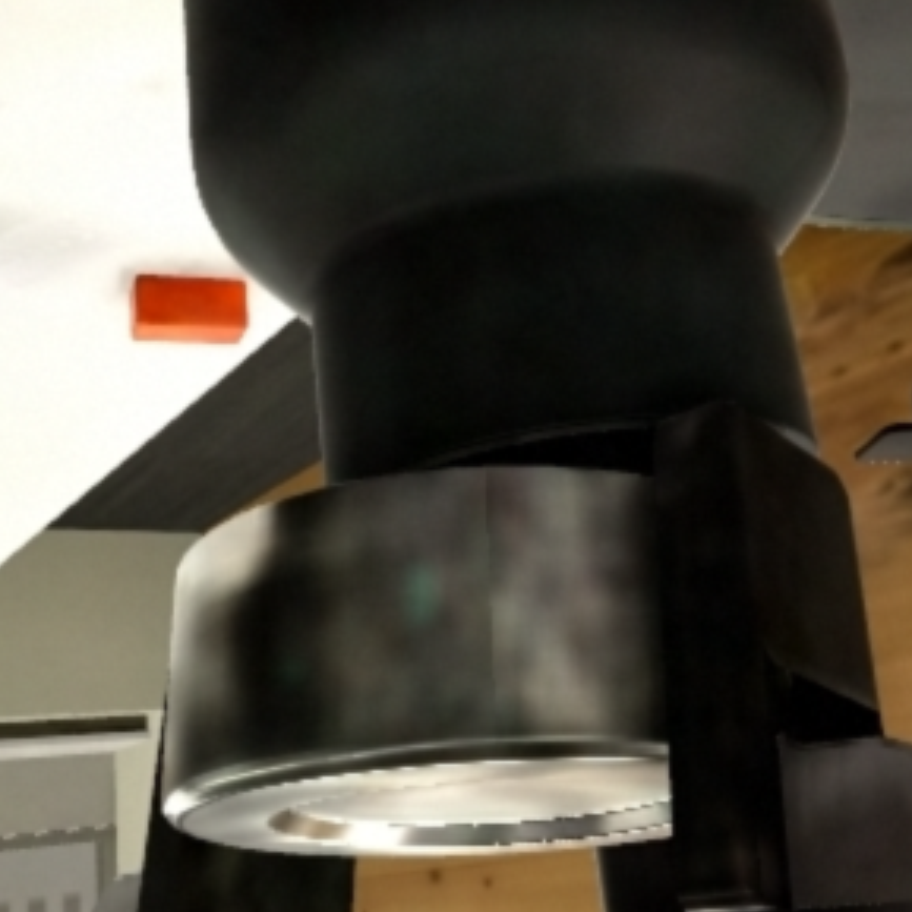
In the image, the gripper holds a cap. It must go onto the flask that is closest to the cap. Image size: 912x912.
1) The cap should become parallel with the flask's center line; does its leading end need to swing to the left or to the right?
Left
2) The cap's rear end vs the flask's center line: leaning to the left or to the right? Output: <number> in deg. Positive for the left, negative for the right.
4
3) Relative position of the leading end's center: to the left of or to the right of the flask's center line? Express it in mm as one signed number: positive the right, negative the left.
-9.8
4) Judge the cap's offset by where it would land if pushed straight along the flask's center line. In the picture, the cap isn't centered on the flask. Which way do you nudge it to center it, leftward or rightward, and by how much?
Rightward, 9.8 mm
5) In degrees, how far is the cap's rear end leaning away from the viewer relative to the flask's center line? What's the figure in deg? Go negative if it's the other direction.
-7
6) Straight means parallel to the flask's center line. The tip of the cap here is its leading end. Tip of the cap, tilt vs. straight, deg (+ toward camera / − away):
-7°
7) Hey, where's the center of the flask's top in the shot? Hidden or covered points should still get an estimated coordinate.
(573, 497)
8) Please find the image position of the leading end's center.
(482, 576)
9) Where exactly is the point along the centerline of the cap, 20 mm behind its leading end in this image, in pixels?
(491, 795)
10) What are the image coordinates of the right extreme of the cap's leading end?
(780, 557)
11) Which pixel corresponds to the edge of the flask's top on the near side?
(574, 424)
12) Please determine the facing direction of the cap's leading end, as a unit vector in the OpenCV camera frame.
[-0.05, -0.89, 0.45]
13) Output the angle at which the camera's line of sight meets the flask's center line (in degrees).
76°
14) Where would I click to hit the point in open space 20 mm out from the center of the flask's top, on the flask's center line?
(603, 703)
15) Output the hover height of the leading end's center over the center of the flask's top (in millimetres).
7.1 mm
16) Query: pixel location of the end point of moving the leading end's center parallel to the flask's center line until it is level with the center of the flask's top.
(473, 504)
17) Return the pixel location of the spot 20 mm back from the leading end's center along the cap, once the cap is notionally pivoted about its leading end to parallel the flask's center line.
(508, 796)
